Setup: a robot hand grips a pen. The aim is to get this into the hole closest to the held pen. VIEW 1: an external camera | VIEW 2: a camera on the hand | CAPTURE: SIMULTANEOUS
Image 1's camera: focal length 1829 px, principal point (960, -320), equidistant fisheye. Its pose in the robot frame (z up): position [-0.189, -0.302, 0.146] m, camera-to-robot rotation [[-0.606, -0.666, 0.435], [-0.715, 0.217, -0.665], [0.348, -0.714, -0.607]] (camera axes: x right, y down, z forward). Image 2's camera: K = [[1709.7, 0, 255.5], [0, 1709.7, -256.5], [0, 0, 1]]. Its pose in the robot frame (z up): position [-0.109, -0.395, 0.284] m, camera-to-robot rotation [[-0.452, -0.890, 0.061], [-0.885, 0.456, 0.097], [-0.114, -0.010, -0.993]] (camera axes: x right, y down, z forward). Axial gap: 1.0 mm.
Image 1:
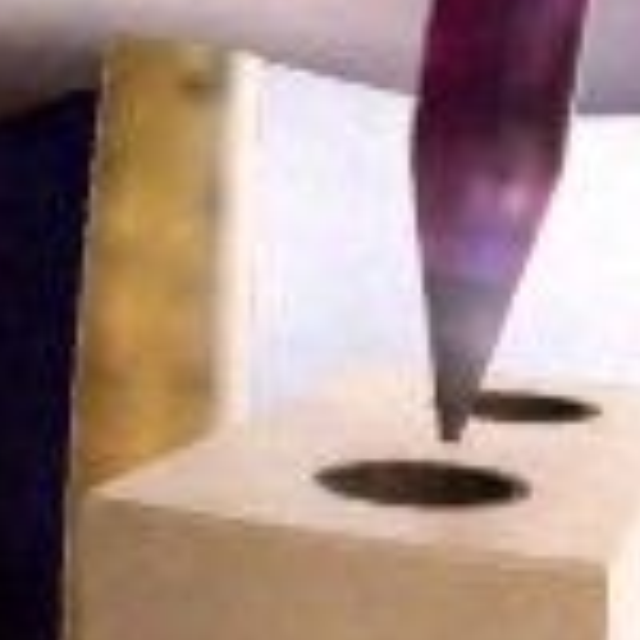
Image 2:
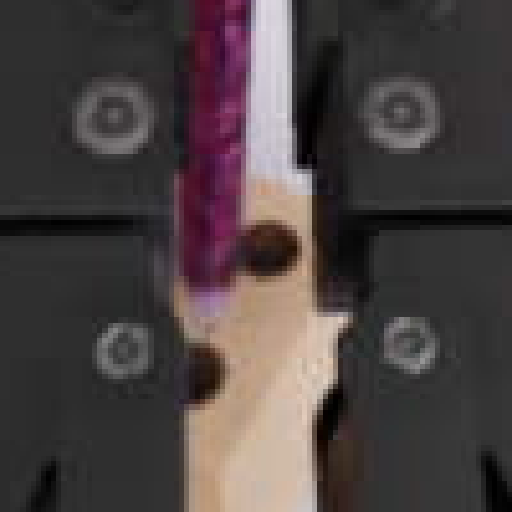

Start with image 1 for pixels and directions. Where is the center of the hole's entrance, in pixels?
(423, 483)

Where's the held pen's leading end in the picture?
(449, 441)

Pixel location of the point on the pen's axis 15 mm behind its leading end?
(487, 155)

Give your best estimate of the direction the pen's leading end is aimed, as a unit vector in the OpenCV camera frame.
[-0.13, 0.97, -0.22]

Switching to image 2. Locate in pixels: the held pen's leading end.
(207, 335)

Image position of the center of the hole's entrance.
(188, 374)

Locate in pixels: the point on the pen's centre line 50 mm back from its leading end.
(214, 78)

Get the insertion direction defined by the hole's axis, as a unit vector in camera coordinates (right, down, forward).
[0.05, 0.82, 0.56]

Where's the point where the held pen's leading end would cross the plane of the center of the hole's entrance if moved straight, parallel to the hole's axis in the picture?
(208, 340)

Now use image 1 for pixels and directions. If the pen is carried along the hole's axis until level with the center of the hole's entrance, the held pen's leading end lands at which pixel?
(449, 460)

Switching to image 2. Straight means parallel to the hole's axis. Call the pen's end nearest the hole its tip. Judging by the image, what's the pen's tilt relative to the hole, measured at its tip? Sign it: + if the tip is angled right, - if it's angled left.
-5°

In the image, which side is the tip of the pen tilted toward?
Left

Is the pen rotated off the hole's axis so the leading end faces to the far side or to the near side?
far side

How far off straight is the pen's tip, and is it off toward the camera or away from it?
3°, away from the camera

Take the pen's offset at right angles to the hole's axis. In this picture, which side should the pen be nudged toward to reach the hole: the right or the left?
It should be nudged toward the left.

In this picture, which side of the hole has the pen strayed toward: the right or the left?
It has strayed toward the right.

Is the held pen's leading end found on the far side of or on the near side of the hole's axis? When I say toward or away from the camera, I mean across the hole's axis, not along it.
far side

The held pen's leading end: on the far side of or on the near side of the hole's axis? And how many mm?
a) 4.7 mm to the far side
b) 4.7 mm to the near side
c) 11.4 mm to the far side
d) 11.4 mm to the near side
a

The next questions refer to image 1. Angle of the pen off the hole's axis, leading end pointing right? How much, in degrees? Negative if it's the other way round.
-5

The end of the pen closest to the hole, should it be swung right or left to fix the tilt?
It should be swung right.

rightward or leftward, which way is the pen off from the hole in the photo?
rightward

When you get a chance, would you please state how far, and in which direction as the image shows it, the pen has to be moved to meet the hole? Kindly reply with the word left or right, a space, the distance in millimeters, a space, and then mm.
left 1.2 mm
